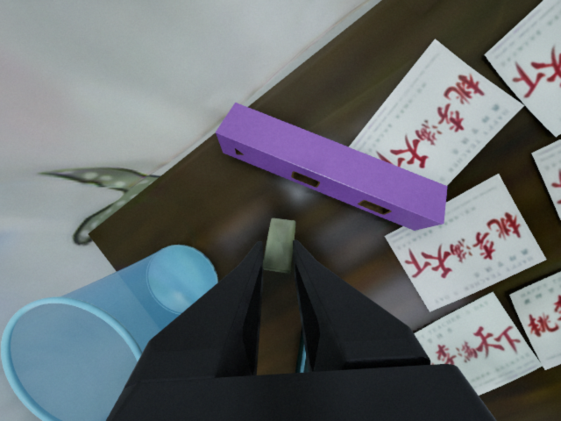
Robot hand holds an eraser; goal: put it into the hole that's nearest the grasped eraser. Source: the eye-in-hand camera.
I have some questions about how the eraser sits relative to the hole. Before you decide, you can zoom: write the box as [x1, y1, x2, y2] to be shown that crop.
[240, 160, 410, 330]
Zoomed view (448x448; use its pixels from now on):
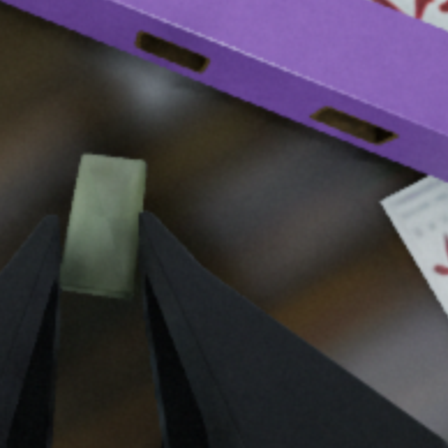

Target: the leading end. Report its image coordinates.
(114, 161)

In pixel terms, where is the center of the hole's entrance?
(171, 52)

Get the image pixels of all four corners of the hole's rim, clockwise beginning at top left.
(142, 31), (208, 58), (198, 72), (137, 47)

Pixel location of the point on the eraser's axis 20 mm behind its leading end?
(104, 229)

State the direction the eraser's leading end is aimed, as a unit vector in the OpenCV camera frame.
[0.14, -0.85, 0.51]

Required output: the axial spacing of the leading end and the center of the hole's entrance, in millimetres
36.6

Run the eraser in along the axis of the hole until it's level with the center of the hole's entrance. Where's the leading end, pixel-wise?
(158, 54)

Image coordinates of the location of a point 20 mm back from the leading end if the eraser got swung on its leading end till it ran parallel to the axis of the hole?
(86, 228)

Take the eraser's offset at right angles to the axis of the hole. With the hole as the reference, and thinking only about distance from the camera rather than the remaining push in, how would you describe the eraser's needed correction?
Closer to the camera

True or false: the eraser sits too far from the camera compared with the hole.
True

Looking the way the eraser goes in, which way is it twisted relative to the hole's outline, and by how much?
Counterclockwise, 8.5°

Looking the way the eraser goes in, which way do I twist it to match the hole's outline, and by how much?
Clockwise, 8.5°

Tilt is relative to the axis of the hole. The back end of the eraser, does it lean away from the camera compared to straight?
No

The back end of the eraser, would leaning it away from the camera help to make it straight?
Yes

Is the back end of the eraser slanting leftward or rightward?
It slants rightward.

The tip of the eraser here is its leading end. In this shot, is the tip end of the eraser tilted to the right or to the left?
It's tilted to the left.
